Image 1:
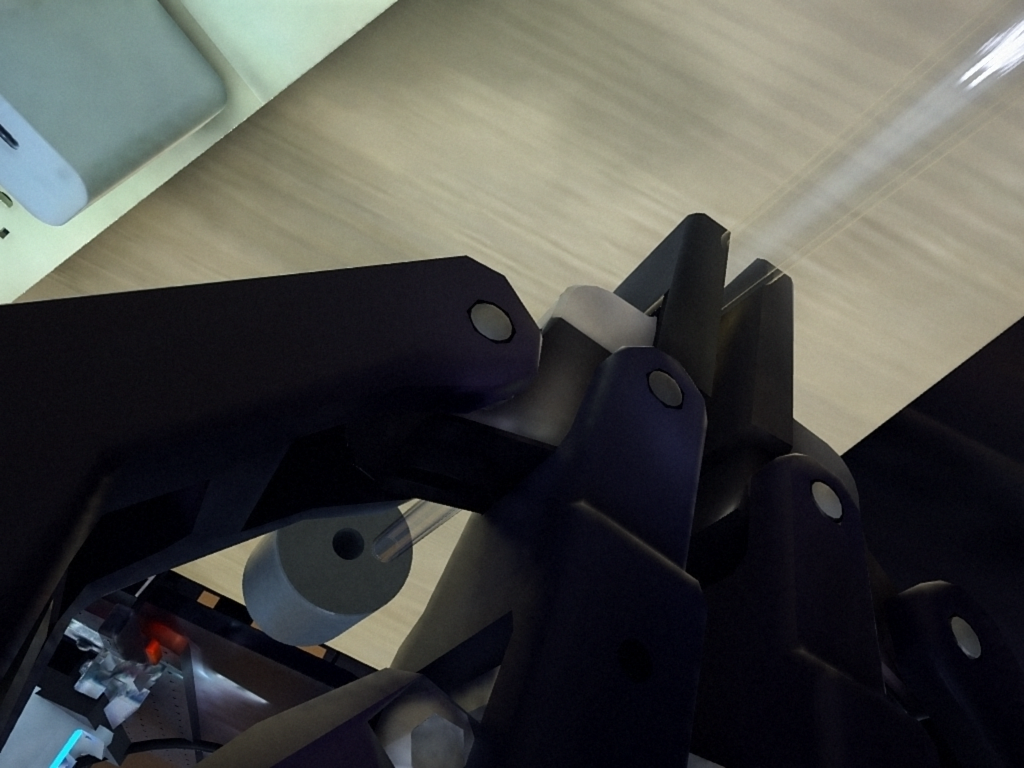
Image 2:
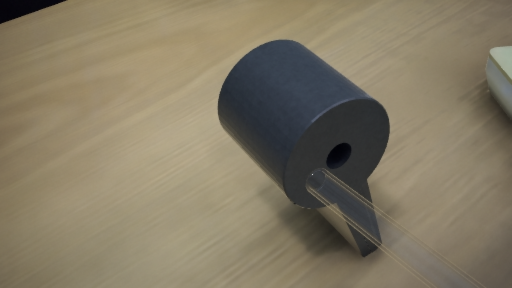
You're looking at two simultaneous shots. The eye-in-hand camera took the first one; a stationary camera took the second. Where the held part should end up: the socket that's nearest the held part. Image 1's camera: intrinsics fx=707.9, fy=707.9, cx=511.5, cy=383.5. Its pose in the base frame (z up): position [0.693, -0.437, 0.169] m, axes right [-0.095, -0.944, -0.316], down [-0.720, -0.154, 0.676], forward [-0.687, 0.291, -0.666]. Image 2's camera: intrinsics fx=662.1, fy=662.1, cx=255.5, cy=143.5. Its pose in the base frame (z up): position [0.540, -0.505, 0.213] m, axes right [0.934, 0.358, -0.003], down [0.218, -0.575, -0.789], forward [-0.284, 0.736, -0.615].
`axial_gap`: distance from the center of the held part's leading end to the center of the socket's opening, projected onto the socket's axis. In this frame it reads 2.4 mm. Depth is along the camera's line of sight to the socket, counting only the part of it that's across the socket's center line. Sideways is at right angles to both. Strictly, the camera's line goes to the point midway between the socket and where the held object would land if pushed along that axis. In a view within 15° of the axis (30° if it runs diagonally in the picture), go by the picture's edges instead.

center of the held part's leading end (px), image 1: (385, 548)
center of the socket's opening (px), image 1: (348, 543)
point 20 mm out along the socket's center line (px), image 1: (370, 523)
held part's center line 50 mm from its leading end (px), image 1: (439, 504)
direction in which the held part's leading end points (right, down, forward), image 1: [-0.44, 0.42, 0.79]
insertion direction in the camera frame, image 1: [-0.51, 0.47, 0.72]
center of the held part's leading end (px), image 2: (316, 179)
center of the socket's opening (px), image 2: (339, 155)
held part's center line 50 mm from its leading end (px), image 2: (422, 260)
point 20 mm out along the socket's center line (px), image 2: (375, 188)
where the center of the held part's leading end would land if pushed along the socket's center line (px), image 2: (312, 175)
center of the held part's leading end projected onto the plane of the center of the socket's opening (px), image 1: (382, 550)
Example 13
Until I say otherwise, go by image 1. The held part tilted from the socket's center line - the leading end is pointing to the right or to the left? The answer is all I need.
right
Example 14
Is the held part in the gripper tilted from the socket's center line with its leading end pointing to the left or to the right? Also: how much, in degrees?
right, 4 deg
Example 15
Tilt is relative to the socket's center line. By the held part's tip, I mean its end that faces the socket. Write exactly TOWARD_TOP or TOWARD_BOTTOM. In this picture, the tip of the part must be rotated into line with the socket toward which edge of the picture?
TOWARD_BOTTOM
